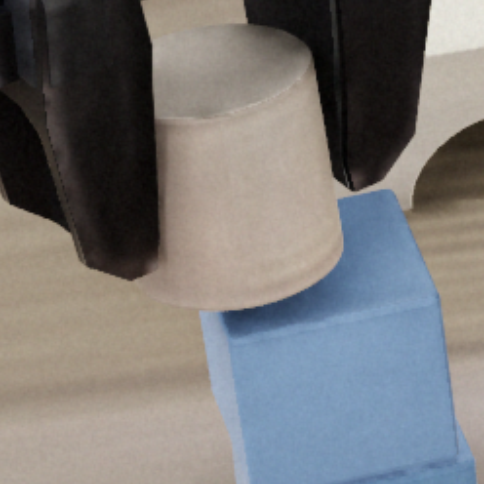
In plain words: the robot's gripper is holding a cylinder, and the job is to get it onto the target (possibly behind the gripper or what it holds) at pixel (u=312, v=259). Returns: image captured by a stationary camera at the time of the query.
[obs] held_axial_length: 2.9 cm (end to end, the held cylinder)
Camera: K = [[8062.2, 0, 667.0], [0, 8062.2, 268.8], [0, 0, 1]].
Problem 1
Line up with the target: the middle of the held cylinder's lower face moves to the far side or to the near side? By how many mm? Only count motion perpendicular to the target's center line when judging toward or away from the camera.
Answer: 5.5 mm to the far side

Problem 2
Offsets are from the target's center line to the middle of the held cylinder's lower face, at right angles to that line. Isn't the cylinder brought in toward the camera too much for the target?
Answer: Yes

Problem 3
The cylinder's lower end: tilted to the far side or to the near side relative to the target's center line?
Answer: Near side

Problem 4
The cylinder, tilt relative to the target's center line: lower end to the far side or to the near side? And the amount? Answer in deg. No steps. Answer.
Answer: 7.6° to the near side

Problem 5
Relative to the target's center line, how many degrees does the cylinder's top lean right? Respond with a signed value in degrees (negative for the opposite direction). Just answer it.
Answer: -2.5

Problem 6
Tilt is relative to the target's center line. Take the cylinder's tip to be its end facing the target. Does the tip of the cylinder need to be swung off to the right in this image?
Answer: No.

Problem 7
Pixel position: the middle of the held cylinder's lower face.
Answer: (239, 263)

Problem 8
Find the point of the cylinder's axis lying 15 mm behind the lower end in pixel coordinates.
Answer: (222, 164)

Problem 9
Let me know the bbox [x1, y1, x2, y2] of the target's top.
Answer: [184, 182, 441, 338]

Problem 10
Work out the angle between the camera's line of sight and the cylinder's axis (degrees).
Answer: 63.3

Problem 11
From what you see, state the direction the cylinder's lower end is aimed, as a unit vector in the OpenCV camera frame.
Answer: [0.13, 0.88, 0.46]

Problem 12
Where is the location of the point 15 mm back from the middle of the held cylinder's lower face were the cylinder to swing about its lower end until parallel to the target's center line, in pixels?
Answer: (228, 171)

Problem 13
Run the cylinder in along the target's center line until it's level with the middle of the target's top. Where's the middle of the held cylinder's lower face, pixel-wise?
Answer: (242, 291)
